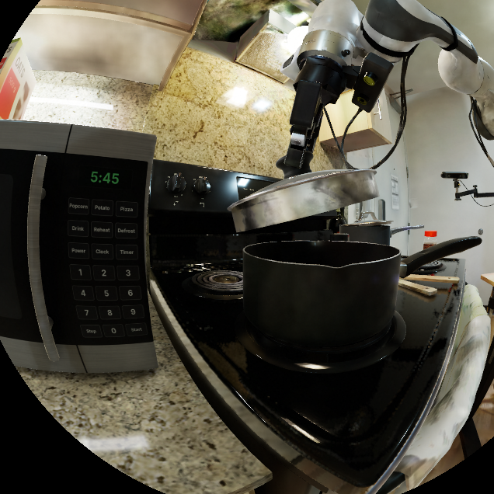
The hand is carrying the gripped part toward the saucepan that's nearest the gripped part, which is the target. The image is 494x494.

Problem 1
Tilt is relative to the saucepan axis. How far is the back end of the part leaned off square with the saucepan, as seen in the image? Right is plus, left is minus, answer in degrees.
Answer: -14°

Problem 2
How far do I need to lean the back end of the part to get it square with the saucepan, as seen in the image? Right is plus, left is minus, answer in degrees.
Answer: 14°

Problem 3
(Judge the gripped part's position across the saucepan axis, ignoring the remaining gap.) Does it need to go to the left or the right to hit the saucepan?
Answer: right
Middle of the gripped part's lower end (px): (308, 215)
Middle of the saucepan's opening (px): (322, 249)
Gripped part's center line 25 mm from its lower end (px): (303, 197)
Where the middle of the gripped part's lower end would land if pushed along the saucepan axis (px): (307, 248)
